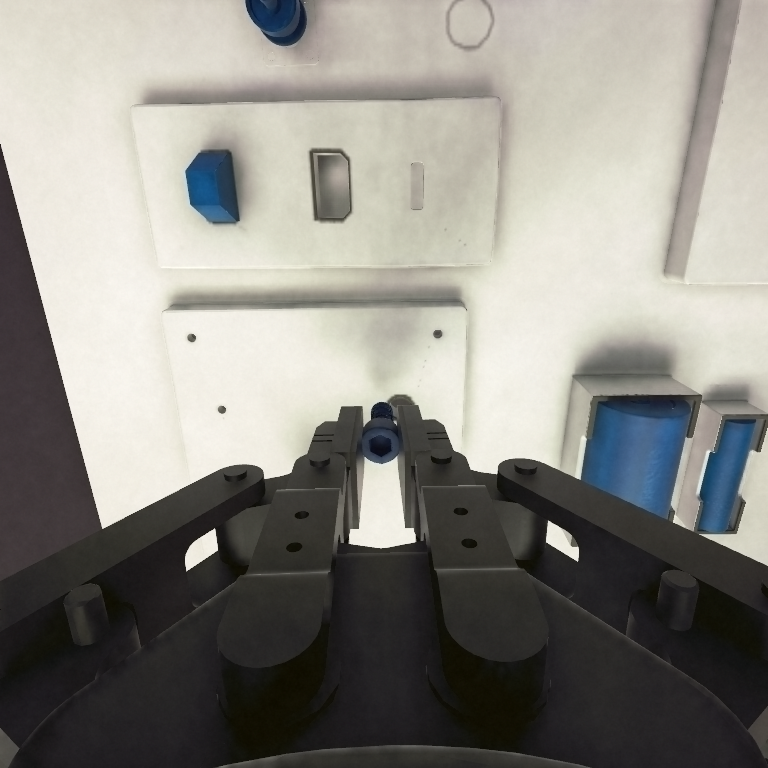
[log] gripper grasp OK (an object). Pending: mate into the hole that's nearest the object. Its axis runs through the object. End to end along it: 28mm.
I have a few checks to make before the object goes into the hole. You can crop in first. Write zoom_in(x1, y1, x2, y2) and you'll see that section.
zoom_in(320, 350, 430, 460)
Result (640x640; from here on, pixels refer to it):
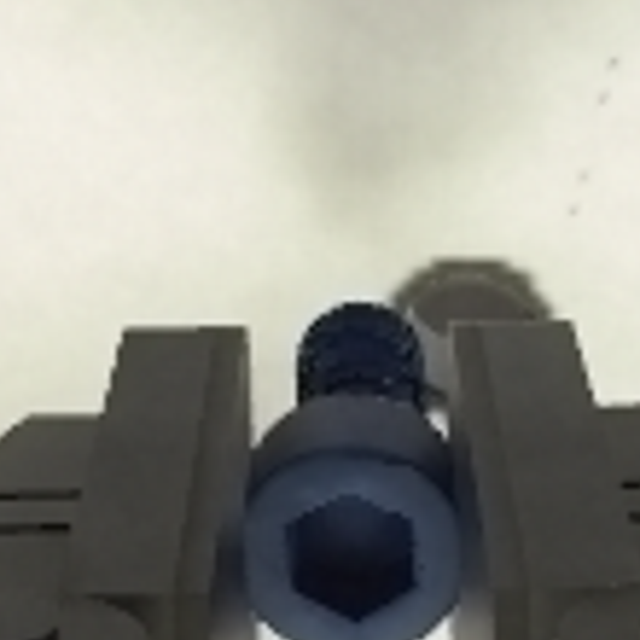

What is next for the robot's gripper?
Swing the object's rear end 3° away from the viewer, pivoting on its leading end. Shift the object 7.1 mm to the right and 3.8 mm away from the viewer. Then push it straight in.
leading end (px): [360, 358]
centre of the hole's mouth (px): [471, 340]
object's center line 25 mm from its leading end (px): [353, 530]
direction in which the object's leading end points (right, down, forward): [0.01, -0.32, 0.95]
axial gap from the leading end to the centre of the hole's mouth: 11.4 mm
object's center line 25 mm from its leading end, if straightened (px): [351, 549]
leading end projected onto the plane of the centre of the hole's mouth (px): [363, 286]
